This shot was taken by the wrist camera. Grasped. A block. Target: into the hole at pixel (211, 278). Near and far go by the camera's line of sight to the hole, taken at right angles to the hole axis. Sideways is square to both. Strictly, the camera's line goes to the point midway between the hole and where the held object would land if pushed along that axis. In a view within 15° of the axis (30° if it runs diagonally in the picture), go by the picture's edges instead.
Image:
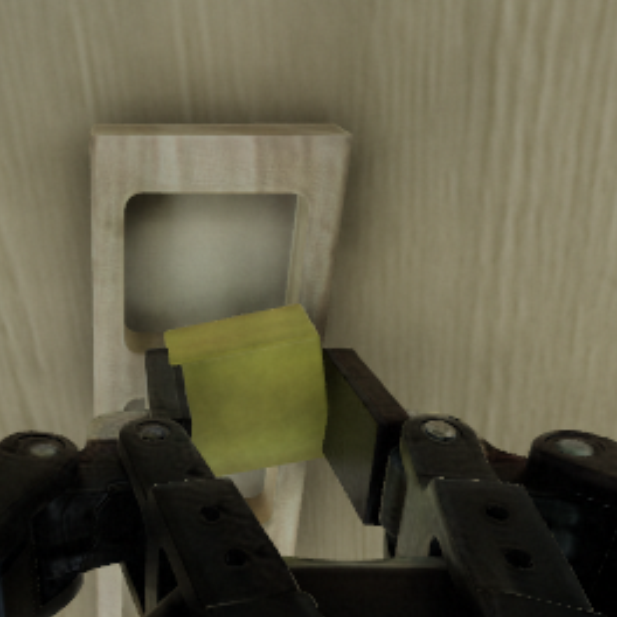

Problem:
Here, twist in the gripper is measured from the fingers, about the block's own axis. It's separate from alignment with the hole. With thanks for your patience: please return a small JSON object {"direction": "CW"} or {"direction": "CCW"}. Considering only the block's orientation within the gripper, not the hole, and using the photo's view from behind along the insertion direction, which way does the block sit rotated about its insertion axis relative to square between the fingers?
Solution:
{"direction": "CCW"}

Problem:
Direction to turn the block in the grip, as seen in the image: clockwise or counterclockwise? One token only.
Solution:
clockwise

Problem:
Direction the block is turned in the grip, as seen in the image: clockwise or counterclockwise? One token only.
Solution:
counterclockwise

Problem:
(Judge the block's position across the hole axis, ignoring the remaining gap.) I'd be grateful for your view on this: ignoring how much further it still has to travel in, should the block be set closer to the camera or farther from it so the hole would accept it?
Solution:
closer

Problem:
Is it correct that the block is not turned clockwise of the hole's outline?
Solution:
Yes
